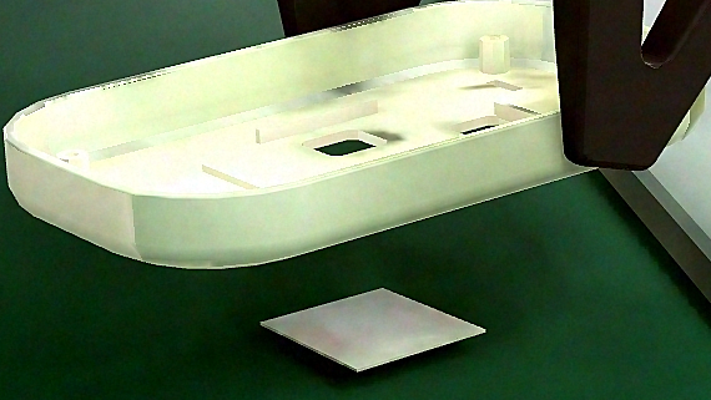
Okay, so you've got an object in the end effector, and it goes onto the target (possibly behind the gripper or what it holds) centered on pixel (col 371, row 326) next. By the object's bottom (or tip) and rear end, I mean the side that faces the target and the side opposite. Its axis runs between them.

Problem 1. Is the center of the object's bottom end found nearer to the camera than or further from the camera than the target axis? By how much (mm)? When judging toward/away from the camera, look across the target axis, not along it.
Further, 3 mm
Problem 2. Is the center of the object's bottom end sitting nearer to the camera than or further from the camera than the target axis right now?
Further
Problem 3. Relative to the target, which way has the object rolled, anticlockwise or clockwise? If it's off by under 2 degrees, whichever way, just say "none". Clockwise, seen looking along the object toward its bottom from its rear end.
none
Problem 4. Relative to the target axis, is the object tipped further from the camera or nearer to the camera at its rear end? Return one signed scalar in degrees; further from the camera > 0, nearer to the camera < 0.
1
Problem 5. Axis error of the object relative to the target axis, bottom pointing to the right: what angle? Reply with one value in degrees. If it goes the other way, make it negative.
1
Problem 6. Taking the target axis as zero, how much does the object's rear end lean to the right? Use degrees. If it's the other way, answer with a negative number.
-1
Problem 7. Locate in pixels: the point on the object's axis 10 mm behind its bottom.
(360, 94)
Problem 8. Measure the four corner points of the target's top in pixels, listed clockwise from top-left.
(259, 322), (383, 284), (484, 329), (357, 370)
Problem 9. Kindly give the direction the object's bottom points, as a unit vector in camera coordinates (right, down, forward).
[0.05, 0.93, 0.36]
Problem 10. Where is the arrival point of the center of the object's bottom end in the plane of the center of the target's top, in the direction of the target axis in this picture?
(367, 318)
